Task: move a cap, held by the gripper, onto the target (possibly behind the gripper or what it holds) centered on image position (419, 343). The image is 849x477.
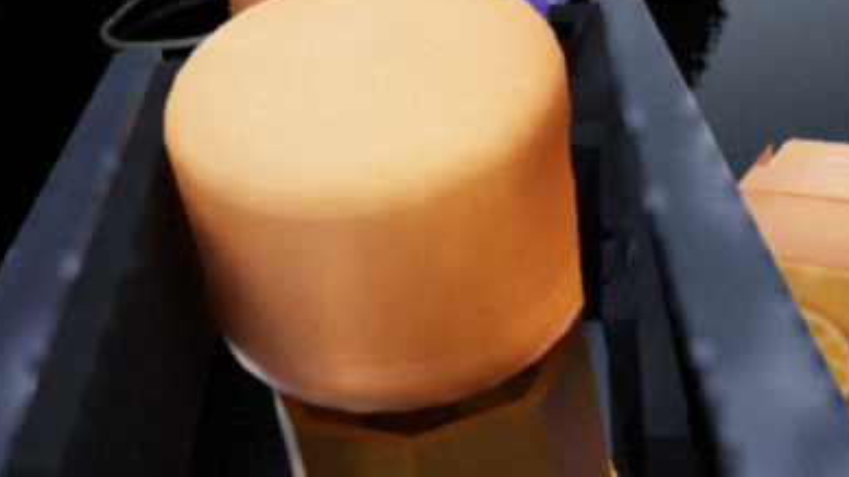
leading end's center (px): (398, 258)
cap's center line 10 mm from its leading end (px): (377, 163)
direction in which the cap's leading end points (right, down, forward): [0.22, 0.83, 0.52]
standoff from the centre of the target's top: 5.8 mm
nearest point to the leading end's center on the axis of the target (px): (405, 280)
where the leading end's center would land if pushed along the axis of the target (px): (412, 320)
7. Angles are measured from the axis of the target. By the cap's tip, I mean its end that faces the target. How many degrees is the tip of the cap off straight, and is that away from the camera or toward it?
14.5°, away from the camera
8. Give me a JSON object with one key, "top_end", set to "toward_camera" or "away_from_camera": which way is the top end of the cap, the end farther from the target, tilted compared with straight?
{"top_end": "toward_camera"}
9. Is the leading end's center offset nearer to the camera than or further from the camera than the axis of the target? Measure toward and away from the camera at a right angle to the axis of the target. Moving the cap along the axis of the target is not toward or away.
further
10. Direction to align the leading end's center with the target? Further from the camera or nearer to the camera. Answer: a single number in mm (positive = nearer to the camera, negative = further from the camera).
+3.6
